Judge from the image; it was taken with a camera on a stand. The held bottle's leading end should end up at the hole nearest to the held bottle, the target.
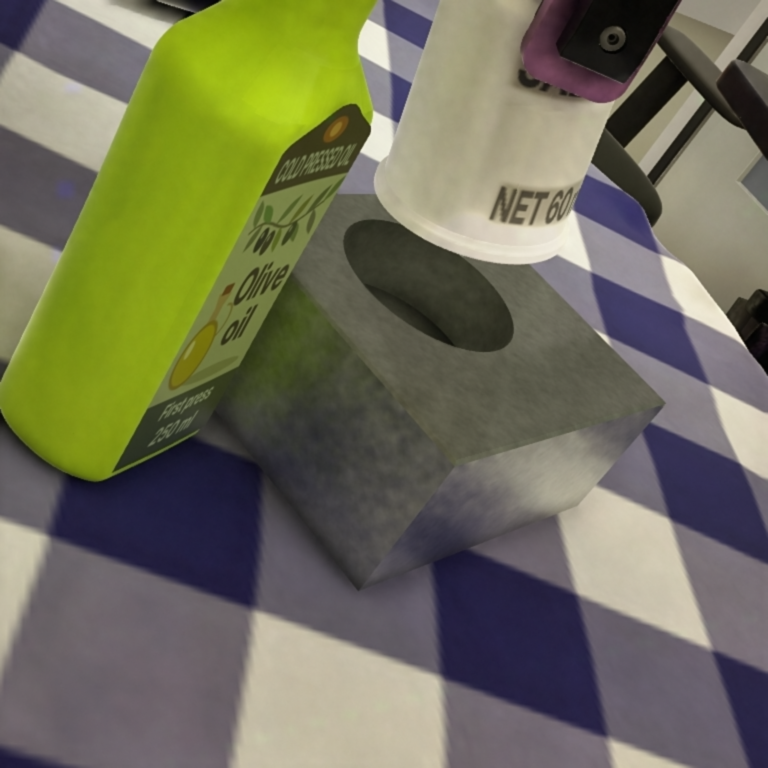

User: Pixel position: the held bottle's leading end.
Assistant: [470, 208]
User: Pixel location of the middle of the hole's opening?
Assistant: [430, 283]
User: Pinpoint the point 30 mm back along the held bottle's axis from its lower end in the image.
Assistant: [515, 83]
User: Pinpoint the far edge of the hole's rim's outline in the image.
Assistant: [452, 250]
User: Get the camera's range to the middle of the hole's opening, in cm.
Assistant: 28.7 cm
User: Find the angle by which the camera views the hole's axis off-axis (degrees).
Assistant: 64°
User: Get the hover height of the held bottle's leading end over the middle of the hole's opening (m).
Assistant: 0.0209 m
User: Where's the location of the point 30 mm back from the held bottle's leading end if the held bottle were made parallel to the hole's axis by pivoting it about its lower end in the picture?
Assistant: [547, 95]
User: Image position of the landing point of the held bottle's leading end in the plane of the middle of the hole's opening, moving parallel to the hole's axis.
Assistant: [422, 279]
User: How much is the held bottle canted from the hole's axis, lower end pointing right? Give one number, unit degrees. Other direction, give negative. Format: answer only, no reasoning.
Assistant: 13
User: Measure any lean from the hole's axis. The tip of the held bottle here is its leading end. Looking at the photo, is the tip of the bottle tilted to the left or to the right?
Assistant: To the right.
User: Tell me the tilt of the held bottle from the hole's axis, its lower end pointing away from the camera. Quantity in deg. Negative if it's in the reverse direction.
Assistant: 5
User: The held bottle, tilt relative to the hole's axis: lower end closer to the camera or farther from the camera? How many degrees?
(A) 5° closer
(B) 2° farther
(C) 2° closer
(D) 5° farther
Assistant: D
